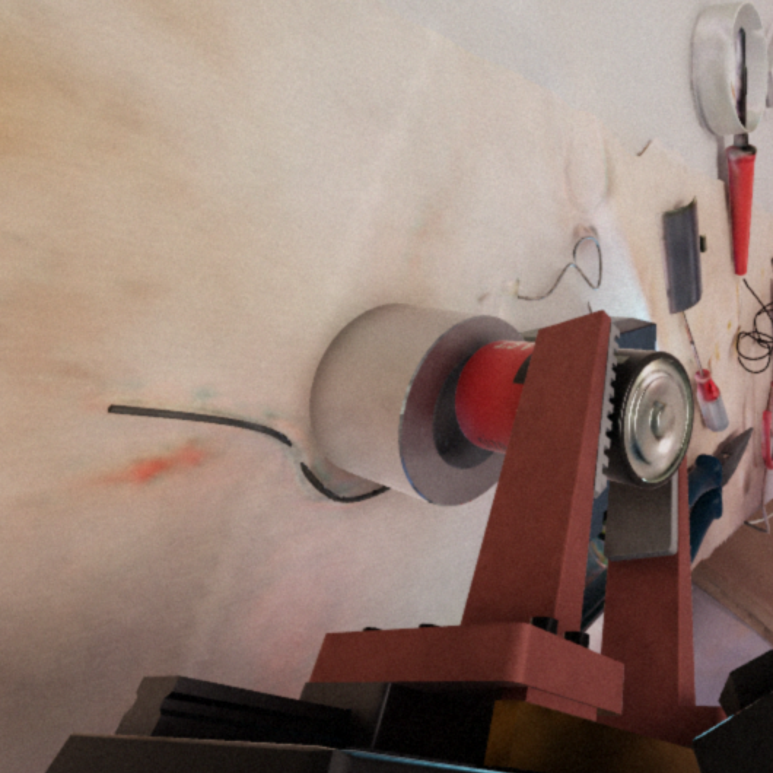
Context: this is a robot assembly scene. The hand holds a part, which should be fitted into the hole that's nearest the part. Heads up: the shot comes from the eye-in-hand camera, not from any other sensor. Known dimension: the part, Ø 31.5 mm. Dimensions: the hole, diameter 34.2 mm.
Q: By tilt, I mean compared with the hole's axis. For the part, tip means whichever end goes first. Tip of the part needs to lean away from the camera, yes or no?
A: No
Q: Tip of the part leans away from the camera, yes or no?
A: Yes
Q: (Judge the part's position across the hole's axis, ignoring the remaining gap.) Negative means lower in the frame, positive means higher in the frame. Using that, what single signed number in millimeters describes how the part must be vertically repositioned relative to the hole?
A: -5.6 mm
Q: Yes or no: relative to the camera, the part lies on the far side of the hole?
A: Yes
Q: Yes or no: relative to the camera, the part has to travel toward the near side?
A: Yes
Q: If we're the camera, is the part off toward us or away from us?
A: away from us
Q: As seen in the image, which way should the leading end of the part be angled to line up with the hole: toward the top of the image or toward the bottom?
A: top
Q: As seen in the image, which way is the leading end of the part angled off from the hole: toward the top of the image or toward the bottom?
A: bottom
